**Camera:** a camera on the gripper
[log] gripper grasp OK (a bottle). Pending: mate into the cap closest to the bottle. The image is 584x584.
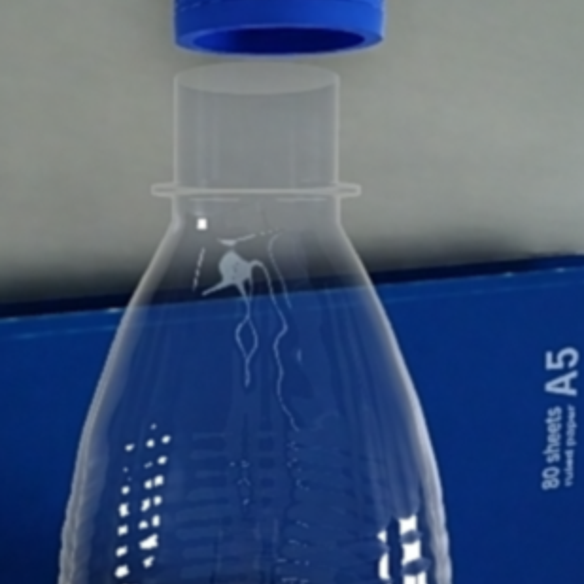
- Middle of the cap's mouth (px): x=278, y=41
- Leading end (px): x=256, y=79
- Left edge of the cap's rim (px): x=192, y=43
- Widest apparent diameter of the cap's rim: 172 px
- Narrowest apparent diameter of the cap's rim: 26 px
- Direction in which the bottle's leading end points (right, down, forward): [0.00, -1.00, -0.06]
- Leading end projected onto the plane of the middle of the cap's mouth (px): x=256, y=41
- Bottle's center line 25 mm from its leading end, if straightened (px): x=256, y=242
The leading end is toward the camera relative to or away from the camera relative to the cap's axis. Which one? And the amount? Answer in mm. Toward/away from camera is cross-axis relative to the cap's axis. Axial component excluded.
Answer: Toward, 0.3 mm
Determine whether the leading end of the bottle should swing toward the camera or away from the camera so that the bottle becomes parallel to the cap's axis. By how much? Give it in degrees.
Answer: Toward, 5°
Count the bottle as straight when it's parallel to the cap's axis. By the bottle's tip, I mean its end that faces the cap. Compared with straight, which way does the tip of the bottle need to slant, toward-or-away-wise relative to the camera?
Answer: Toward the camera
